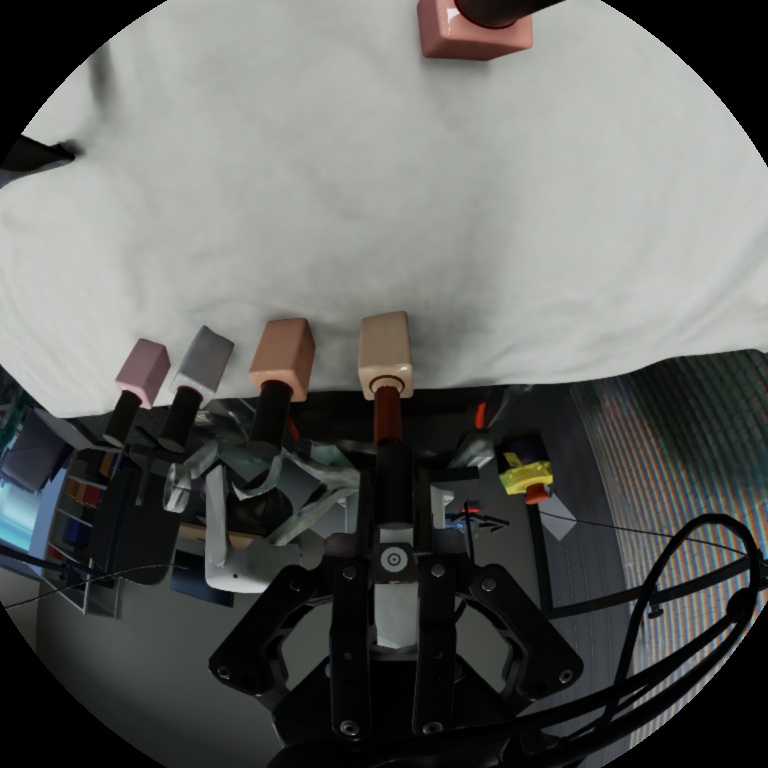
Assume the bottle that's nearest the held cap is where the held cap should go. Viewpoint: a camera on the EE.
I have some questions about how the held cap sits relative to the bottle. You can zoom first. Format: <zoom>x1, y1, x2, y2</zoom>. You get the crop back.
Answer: <zoom>310, 420, 460, 570</zoom>
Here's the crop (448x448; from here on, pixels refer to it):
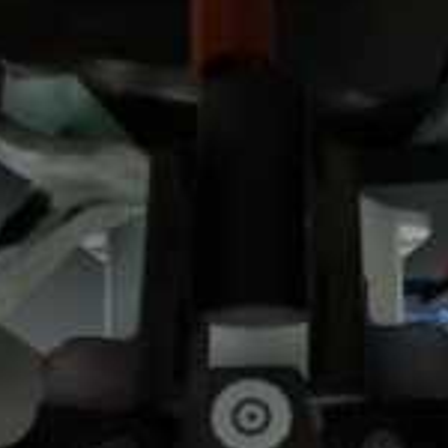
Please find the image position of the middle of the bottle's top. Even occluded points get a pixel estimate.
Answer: (233, 70)
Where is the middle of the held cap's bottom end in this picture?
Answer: (254, 93)
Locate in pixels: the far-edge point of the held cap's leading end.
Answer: (254, 115)
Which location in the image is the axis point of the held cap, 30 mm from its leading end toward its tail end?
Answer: (256, 286)
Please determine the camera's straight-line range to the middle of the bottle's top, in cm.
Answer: 13.7 cm
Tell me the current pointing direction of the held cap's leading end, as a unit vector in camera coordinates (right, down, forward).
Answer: [0.01, -0.79, 0.61]
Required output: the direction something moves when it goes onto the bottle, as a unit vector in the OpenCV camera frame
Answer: [-0.01, -0.79, 0.62]
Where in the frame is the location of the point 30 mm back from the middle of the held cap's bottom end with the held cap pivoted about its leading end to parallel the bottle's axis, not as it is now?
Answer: (260, 286)
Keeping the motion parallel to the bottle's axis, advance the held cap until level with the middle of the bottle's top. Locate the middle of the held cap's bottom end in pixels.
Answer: (254, 79)
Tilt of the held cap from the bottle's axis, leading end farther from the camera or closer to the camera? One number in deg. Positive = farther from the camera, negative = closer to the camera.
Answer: -0.6
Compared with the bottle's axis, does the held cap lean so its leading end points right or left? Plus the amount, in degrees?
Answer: right, 0.9 degrees
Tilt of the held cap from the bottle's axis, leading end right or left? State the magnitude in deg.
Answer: right, 0.9 degrees
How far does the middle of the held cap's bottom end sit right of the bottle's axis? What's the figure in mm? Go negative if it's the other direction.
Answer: 3
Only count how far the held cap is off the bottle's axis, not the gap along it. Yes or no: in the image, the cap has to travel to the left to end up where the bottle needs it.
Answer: Yes
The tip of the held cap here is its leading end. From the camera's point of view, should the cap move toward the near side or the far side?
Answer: Toward the near side.
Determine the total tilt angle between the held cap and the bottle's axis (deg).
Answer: 1.1 degrees
